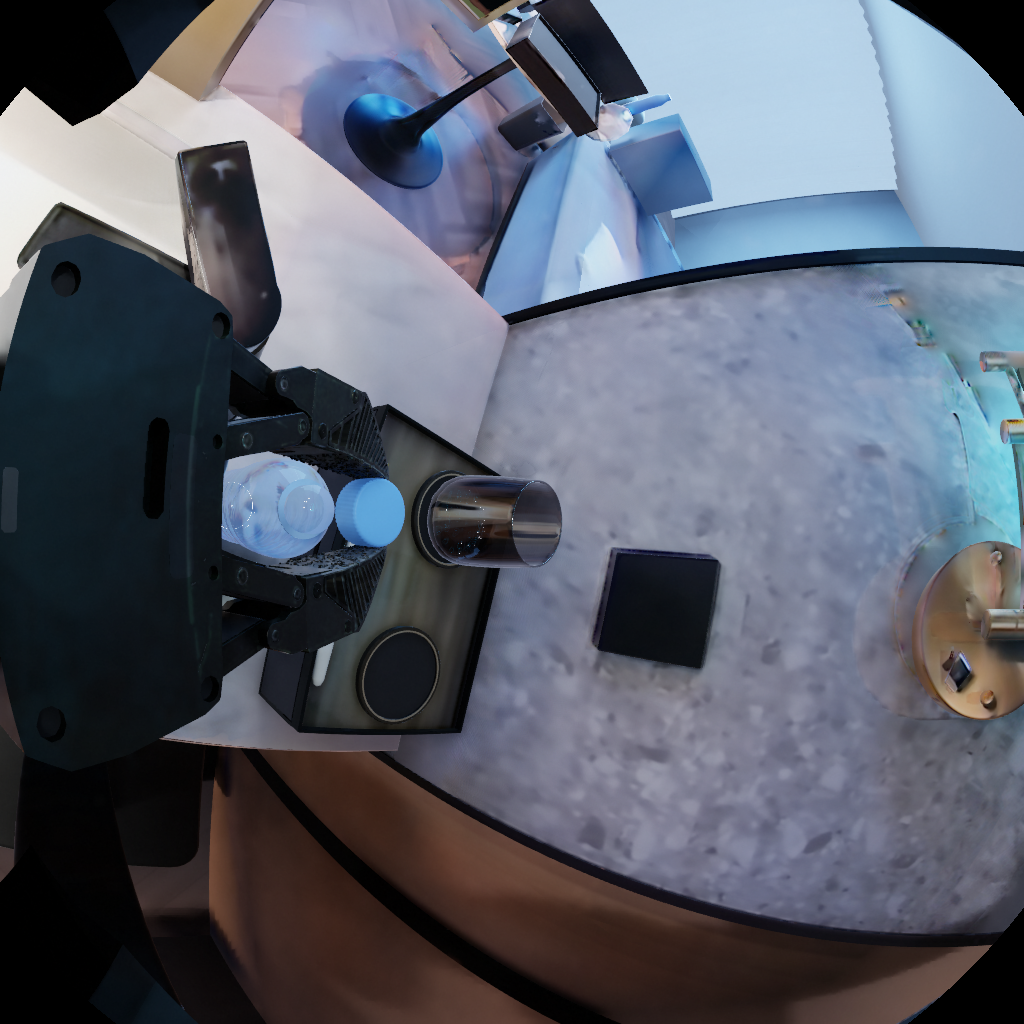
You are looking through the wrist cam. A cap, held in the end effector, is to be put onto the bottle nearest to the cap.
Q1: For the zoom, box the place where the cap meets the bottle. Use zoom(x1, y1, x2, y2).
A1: zoom(270, 460, 430, 620)
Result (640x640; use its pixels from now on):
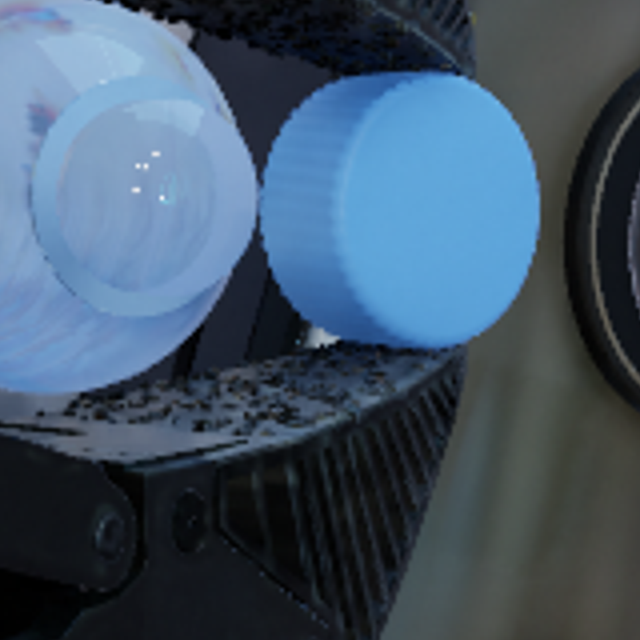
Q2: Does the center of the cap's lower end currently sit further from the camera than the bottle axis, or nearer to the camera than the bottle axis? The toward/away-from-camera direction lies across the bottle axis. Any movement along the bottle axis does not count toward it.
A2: further
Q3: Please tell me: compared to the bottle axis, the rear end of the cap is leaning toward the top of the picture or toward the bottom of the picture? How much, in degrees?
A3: up, 1°
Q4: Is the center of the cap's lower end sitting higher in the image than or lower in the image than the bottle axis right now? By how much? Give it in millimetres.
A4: 0 mm
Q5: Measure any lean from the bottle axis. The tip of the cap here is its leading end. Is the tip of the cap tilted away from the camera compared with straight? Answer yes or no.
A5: no
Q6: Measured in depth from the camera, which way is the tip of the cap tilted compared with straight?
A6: Toward the camera
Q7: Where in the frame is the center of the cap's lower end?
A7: (366, 209)
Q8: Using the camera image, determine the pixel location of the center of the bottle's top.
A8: (174, 197)
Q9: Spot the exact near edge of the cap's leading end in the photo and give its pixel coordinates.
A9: (259, 203)
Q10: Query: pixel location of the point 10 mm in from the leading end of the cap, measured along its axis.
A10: (422, 210)
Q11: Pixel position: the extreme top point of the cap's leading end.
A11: (372, 75)
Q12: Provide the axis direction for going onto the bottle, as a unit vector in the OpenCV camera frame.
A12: [-0.78, -0.02, 0.63]
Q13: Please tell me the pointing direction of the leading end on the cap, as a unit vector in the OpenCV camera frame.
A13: [-0.84, -0.01, 0.54]
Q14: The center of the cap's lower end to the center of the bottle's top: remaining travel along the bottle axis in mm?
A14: 37 mm
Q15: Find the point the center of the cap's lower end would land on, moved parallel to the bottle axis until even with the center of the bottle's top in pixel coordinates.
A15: (220, 202)
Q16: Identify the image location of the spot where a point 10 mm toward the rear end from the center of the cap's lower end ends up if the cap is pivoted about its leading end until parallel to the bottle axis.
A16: (414, 211)
